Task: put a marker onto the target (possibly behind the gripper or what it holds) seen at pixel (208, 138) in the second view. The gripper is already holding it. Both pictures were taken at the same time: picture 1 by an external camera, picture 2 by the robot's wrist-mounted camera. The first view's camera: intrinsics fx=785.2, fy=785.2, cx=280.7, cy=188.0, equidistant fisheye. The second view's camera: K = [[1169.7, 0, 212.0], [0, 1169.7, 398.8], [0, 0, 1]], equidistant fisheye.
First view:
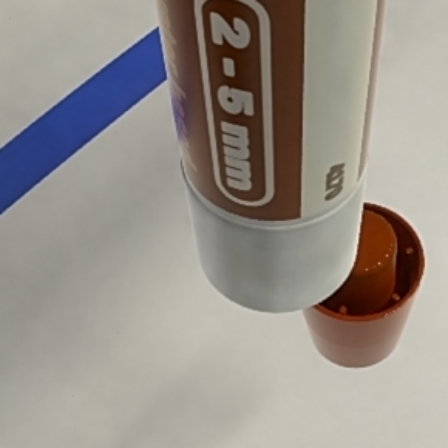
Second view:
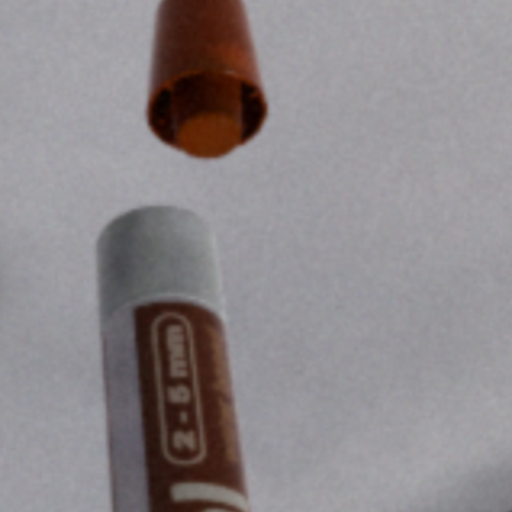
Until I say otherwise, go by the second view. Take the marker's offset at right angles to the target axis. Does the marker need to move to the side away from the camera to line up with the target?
No

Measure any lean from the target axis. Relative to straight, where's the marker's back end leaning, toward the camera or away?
It's leaning toward the camera.

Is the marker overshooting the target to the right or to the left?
left

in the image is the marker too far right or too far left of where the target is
too far left

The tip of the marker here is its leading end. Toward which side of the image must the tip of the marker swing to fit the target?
Right

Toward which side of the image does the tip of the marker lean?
Left
